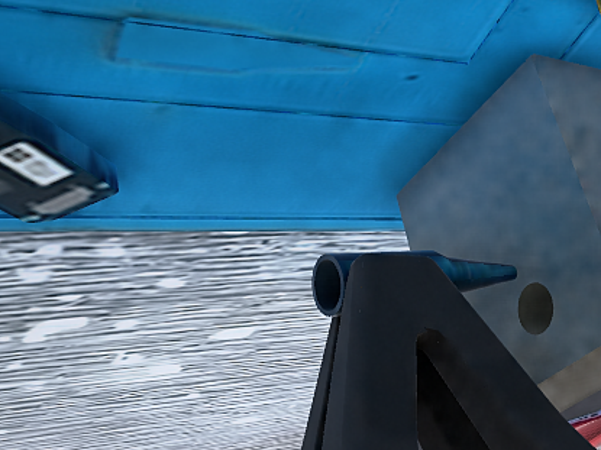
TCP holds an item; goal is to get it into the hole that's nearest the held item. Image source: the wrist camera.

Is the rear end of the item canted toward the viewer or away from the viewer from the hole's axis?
Toward

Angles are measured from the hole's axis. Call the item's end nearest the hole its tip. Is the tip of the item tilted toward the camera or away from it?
away

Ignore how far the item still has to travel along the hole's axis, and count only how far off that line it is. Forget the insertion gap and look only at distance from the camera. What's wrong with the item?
Too far from the camera.

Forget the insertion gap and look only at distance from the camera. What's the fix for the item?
Move it toward the camera.

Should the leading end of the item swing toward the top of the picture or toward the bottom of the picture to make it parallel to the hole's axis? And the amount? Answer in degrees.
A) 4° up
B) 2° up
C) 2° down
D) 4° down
D

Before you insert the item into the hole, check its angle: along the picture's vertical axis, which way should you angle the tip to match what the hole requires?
Down
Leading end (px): x=513, y=272
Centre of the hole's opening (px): x=535, y=308
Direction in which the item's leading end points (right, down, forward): [0.77, 0.06, 0.63]
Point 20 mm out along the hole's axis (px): x=446, y=309
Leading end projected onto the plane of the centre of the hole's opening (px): x=519, y=272
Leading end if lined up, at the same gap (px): x=529, y=308
